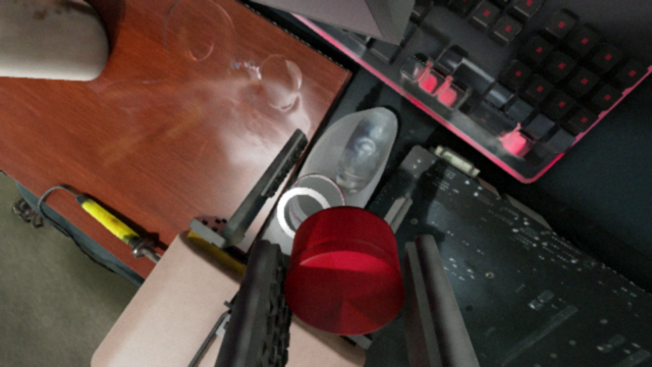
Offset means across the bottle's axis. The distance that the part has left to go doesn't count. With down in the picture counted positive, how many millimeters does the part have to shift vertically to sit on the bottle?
5.2 mm
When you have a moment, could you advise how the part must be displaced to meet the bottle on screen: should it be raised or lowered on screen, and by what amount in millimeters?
Lowered, 5.2 mm
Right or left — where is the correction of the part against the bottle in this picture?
Left
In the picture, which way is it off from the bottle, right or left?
right
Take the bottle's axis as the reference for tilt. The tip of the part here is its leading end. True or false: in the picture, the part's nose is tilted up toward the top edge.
True
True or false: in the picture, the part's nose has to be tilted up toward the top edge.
False
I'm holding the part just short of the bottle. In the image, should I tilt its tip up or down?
Down
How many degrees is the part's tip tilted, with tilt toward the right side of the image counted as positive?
-12°
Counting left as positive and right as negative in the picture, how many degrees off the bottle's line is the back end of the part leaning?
-12°
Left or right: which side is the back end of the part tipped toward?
Right
